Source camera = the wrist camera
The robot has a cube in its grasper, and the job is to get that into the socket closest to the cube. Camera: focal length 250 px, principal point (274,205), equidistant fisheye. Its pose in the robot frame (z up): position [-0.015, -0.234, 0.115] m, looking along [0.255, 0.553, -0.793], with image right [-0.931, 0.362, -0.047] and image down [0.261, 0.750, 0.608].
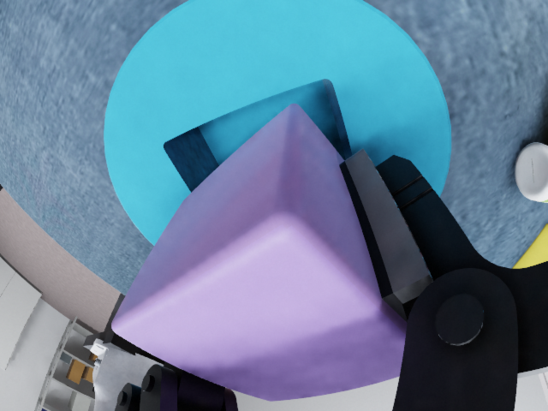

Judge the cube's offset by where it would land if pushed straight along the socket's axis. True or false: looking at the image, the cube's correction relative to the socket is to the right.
False
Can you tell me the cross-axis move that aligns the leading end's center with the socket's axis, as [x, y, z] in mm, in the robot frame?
[2.5, -7.1, 0.0]
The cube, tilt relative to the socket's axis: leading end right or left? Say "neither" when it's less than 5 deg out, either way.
neither
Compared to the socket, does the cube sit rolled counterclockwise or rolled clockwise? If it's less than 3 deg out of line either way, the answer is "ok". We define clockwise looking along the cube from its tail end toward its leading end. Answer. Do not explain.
counterclockwise
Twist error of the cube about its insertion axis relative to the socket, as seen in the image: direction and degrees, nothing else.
counterclockwise 21.0°
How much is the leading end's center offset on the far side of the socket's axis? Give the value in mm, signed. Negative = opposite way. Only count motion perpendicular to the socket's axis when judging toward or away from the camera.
6
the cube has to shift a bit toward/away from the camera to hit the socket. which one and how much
toward, 6 mm
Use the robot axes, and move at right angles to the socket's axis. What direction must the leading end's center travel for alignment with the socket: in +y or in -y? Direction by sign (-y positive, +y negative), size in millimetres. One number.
7
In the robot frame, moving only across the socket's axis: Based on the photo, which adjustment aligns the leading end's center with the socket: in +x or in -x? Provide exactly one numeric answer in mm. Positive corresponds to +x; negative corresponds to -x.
3
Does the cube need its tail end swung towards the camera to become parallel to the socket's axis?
no
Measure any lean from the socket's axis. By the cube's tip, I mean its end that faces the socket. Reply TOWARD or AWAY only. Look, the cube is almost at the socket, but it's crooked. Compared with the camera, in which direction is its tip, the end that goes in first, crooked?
AWAY
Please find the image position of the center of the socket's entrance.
(273,189)
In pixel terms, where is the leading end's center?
(287,211)
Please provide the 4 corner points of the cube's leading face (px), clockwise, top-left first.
(183,199), (294,99), (389,222), (281,280)
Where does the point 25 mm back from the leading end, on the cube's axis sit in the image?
(282,269)
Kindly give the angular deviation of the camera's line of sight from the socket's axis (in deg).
33.8 deg
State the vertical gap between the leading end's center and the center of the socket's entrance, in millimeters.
4 mm
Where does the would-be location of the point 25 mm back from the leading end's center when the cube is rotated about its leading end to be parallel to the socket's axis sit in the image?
(286,273)
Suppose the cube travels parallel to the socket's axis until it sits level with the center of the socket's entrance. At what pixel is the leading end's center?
(287,203)
